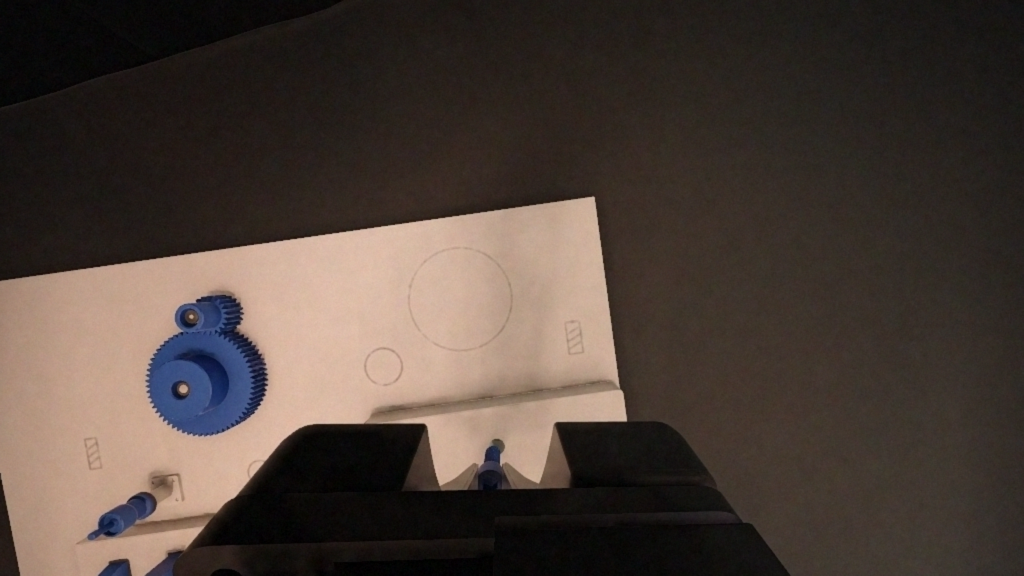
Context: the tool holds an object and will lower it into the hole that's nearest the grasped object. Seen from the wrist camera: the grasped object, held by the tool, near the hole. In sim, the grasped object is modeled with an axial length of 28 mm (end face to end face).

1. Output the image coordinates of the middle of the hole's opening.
(496, 446)
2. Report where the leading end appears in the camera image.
(492, 452)
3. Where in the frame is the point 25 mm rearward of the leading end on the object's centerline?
(489, 479)
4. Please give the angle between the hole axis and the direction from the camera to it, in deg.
30°
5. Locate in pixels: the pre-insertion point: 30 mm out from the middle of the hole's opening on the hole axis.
(493, 483)
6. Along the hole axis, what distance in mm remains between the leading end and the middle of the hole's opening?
4 mm
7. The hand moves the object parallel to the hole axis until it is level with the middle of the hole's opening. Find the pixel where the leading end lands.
(493, 449)
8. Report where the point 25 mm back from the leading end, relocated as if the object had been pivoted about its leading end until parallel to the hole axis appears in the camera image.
(489, 484)
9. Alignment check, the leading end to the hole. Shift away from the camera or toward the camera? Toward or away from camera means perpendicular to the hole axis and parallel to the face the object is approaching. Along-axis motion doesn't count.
toward
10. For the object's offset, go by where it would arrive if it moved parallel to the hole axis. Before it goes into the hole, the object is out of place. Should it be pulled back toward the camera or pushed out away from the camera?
Pulled back
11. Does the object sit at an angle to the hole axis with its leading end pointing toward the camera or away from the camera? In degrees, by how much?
away, 5°
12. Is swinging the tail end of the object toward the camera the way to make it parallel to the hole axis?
no
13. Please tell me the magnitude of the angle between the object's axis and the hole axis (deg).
5°
